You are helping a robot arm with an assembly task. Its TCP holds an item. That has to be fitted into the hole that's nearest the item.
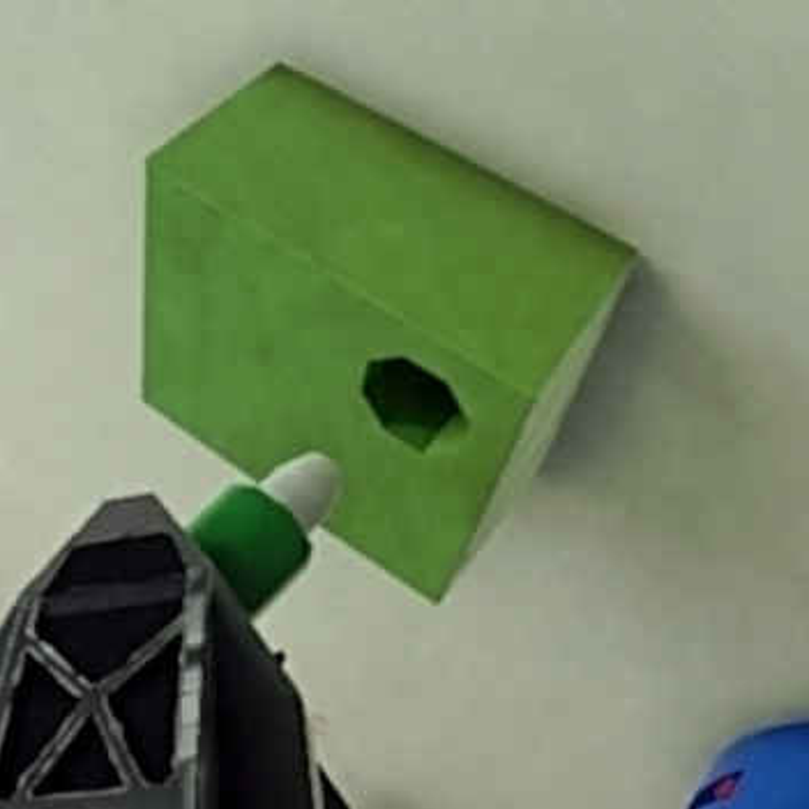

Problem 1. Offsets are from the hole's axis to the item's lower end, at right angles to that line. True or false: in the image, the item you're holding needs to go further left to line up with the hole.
False
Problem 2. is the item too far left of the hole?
yes
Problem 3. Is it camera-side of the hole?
No.
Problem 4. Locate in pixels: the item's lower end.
(326, 468)
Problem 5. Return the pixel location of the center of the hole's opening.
(413, 406)
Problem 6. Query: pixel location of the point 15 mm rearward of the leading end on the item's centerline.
(231, 562)
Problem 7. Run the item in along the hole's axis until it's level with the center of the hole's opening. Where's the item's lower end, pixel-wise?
(386, 403)
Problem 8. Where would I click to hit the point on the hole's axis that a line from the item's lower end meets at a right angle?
(354, 474)
